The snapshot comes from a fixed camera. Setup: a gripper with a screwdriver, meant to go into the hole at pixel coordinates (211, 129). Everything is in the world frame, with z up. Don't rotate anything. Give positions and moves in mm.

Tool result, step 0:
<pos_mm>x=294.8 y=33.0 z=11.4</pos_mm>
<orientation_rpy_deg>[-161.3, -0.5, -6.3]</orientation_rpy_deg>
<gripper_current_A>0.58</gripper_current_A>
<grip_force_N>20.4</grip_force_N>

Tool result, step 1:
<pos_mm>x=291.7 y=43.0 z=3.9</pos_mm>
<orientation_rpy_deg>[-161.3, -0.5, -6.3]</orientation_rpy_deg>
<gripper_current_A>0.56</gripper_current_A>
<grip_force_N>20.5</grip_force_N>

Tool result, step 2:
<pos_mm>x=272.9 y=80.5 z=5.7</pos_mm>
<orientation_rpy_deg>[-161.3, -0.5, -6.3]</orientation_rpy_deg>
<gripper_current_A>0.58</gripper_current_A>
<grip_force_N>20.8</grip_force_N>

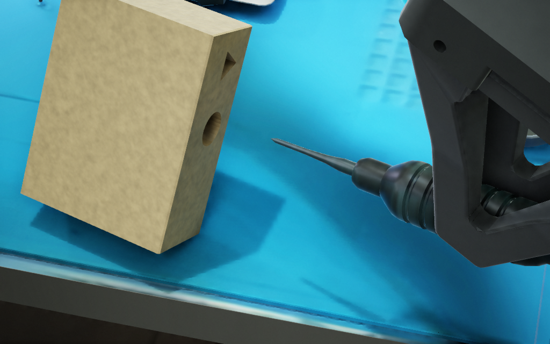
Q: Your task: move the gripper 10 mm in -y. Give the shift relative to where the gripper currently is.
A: x=0.0 y=-10.0 z=0.0
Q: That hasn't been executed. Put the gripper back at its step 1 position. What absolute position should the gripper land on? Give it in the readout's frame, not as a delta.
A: x=291.7 y=43.0 z=3.9
